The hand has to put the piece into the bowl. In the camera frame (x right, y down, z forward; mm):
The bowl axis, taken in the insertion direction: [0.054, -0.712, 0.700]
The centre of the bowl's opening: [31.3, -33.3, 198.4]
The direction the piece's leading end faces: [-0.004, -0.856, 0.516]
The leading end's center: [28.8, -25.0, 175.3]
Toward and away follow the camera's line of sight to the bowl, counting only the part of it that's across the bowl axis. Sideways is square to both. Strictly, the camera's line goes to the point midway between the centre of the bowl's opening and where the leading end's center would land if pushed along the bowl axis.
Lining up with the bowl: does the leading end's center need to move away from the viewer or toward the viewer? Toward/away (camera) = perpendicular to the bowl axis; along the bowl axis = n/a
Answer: Away
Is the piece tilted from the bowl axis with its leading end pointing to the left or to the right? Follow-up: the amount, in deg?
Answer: 1° left
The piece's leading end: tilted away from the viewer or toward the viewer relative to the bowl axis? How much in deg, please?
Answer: 14° toward
